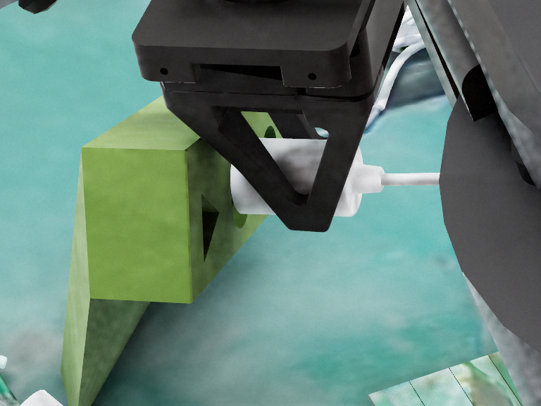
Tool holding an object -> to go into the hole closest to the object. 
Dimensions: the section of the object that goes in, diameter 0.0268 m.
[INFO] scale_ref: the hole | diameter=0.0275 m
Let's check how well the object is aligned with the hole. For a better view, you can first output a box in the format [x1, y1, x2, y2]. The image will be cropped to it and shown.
[200, 50, 490, 340]
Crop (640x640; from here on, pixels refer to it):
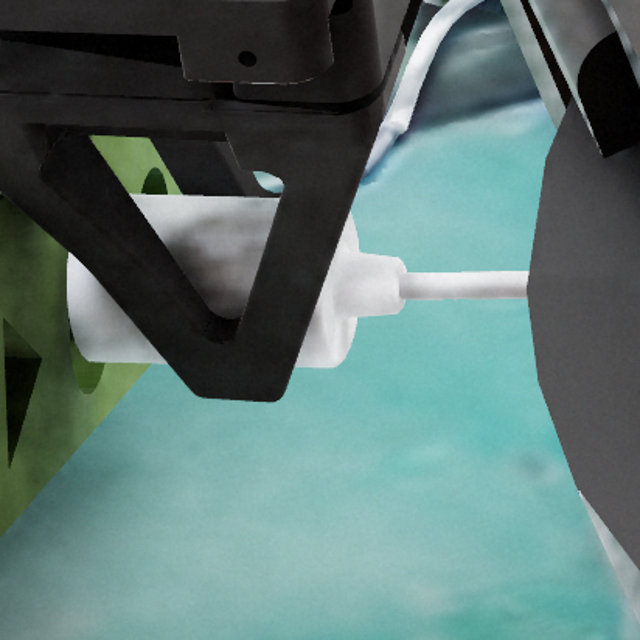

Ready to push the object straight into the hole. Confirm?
No. Swing the object's back end 4° further from the camera, pivoting on its leading end. Move the object 5 mm toward the bottom of the picture and 7 mm further from the camera. Then slide it straight in.
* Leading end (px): (93, 277)
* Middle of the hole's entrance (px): (90, 309)
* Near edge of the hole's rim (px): (69, 309)
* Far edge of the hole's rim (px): (111, 309)
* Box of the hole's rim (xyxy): [69, 223, 111, 394]
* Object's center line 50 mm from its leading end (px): (399, 285)
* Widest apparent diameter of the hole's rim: 171 px
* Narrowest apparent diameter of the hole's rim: 42 px
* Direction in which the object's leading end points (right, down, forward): [-0.95, -0.03, 0.30]
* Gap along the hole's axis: 2 mm
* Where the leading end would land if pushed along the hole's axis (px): (81, 277)
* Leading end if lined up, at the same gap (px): (103, 309)
